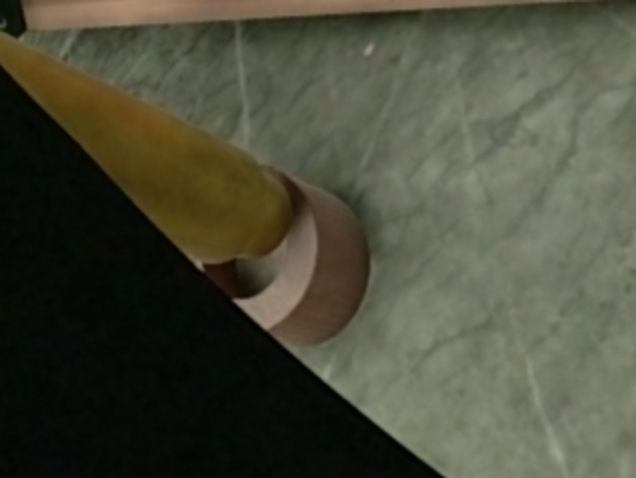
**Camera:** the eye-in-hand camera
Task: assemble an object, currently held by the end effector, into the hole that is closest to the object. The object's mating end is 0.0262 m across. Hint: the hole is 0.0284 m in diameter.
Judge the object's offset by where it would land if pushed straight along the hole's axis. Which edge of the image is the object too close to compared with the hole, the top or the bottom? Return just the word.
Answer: top
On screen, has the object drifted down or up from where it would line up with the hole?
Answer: Up
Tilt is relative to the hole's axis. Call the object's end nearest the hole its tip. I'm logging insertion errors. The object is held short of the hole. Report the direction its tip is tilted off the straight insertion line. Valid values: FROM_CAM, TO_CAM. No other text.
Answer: FROM_CAM
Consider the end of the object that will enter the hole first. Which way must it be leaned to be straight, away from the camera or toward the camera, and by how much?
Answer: Toward the camera, 2.9°
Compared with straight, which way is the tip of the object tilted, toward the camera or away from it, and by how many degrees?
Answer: Away from the camera, 2.9°
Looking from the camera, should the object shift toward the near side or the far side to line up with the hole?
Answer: Far side
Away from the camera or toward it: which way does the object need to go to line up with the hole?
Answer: away
